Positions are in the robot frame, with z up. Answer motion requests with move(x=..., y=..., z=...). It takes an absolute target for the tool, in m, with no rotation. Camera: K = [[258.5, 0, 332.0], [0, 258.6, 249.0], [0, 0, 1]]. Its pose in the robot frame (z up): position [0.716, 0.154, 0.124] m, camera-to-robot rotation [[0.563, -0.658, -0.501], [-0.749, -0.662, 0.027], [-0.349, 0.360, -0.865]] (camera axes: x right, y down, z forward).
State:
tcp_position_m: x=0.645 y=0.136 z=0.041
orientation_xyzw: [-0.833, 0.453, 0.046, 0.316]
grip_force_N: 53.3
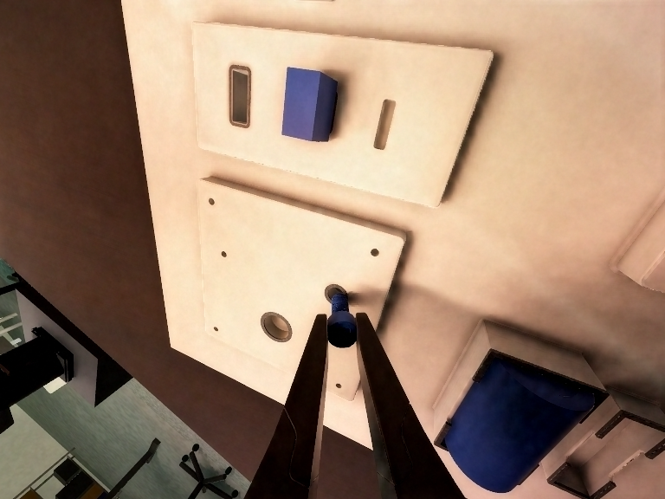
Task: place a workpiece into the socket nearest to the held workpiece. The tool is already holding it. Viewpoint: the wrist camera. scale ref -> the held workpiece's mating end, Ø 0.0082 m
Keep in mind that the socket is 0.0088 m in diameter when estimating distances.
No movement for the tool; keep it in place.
move(x=0.645, y=0.136, z=0.041)
